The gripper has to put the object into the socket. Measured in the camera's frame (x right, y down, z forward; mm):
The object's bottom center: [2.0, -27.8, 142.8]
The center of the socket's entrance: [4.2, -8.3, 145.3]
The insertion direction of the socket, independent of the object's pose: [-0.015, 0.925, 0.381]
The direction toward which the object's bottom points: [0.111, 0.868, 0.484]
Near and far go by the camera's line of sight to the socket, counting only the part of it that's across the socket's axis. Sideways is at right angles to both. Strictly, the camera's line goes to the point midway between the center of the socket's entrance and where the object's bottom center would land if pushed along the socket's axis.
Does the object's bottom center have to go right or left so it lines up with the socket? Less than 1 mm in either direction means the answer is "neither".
right
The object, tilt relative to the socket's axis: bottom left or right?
right
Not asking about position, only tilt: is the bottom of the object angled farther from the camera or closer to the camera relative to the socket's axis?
farther
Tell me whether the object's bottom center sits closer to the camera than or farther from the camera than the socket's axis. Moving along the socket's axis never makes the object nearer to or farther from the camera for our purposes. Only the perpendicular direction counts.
farther
